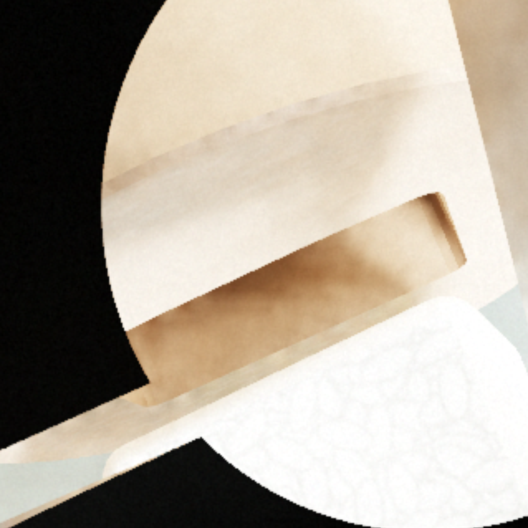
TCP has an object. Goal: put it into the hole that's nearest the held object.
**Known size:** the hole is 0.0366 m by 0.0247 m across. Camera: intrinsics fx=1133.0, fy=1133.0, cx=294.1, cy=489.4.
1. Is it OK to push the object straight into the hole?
Not yet. Turn the object 6 degrees clockwise, as seen from its back end. Then push it straight in.
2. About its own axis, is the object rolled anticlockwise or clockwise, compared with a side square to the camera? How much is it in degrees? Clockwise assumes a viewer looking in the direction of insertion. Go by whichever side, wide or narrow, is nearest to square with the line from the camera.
Anticlockwise, 15 degrees
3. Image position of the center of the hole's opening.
(273, 312)
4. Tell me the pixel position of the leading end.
(307, 388)
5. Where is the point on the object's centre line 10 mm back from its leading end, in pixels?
(346, 488)
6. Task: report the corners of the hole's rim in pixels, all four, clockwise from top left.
(44, 368), (439, 183), (469, 265), (149, 409)
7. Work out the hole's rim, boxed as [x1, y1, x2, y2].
[44, 183, 469, 409]
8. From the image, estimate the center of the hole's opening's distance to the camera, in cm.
10.7 cm
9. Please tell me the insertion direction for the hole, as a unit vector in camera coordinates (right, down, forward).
[-0.35, -0.92, 0.16]
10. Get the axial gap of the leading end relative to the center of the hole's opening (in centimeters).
0.80 cm
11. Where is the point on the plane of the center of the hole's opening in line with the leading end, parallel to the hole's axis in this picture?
(276, 310)
